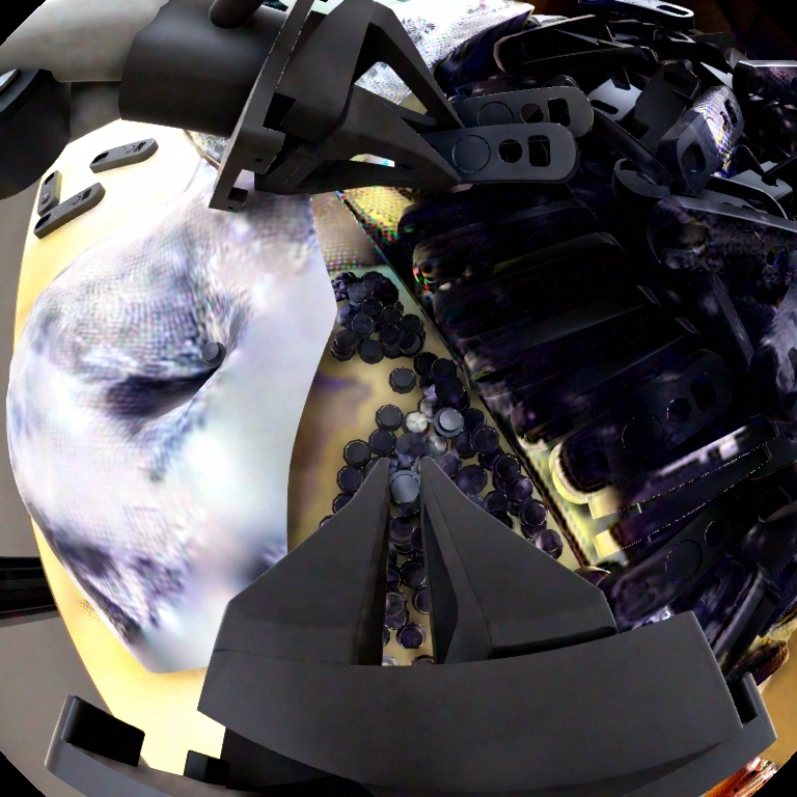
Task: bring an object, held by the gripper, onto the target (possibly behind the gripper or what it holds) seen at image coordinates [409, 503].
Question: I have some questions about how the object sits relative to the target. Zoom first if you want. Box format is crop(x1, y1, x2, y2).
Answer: crop(340, 420, 450, 530)
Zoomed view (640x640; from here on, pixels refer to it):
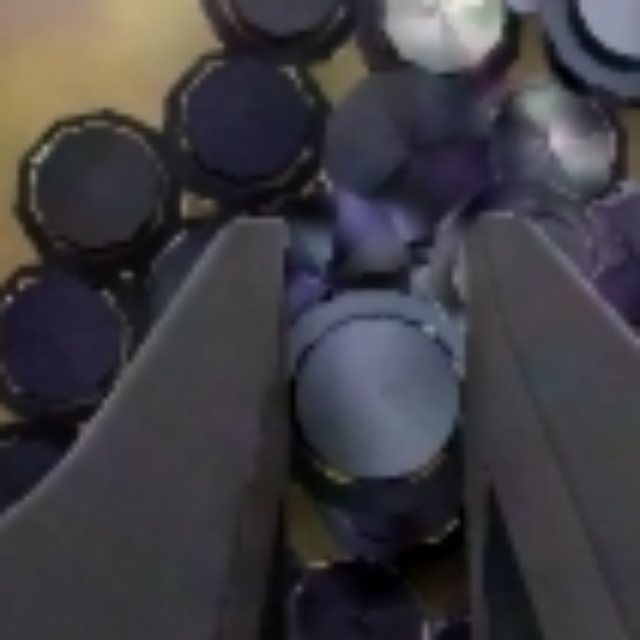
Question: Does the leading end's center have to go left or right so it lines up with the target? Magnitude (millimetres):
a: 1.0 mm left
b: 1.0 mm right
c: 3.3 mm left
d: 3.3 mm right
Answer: d
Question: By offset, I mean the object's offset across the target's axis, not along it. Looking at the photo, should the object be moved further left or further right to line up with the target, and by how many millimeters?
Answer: Further right, 3.3 mm
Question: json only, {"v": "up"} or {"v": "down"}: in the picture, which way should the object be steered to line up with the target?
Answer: {"v": "down"}
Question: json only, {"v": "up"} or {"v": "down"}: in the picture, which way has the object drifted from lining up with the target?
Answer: {"v": "up"}
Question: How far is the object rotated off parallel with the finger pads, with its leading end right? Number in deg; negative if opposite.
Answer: -1
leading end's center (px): (374,404)
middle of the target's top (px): (403,481)
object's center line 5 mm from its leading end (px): (377,397)
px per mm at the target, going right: 14.1
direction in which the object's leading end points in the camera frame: [-0.02, 0.32, 0.95]
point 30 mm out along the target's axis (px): (433,469)
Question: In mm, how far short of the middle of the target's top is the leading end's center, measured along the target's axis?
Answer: Can't tell exactly from nearly end-on: about 20 to 36 mm. A look from the side would settle it.
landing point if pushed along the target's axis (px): (356,428)
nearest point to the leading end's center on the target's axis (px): (431,469)
